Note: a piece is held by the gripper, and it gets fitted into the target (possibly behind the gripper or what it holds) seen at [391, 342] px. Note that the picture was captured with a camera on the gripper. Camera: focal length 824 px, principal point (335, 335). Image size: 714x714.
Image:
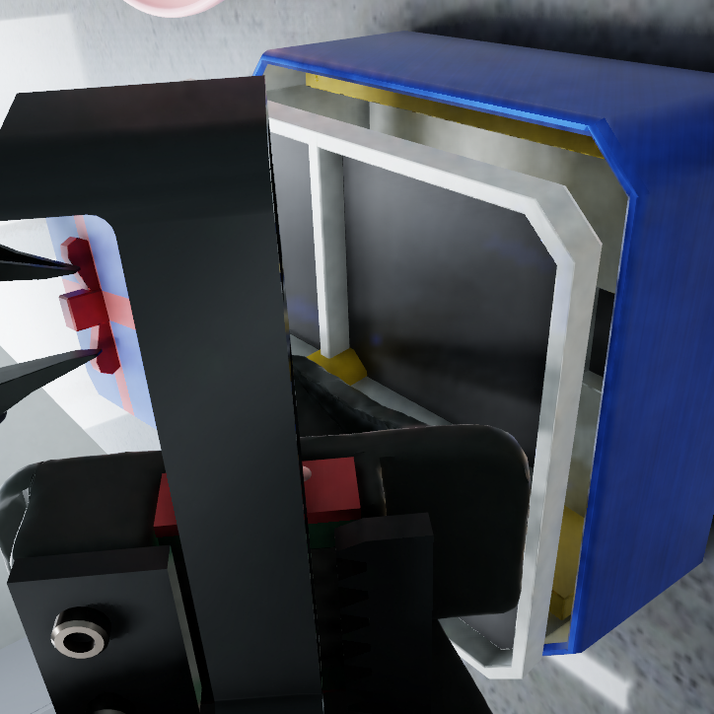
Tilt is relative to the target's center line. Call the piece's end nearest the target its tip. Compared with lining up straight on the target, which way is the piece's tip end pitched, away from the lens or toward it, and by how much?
Away from the lens, 4°
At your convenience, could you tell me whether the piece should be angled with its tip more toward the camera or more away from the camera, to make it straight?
Toward
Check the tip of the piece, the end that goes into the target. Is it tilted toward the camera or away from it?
Away from it
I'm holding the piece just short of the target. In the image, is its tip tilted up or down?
Up
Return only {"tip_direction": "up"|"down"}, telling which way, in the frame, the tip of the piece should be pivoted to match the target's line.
{"tip_direction": "down"}
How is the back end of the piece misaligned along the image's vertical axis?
Tilted down
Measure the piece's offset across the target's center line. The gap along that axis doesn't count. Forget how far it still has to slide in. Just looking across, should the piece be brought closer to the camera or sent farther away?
farther away
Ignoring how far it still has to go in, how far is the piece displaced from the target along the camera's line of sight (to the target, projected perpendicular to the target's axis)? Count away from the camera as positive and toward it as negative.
-1.0 mm
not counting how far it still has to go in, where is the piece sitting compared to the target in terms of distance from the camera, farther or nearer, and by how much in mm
nearer, 1.0 mm
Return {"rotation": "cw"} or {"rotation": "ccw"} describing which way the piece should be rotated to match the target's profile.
{"rotation": "ccw"}
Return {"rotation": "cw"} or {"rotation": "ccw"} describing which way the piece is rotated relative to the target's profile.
{"rotation": "cw"}
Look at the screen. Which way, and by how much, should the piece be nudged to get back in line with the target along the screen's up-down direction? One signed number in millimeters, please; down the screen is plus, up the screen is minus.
-1.7 mm
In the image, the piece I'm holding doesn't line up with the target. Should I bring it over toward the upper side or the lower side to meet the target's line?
upper
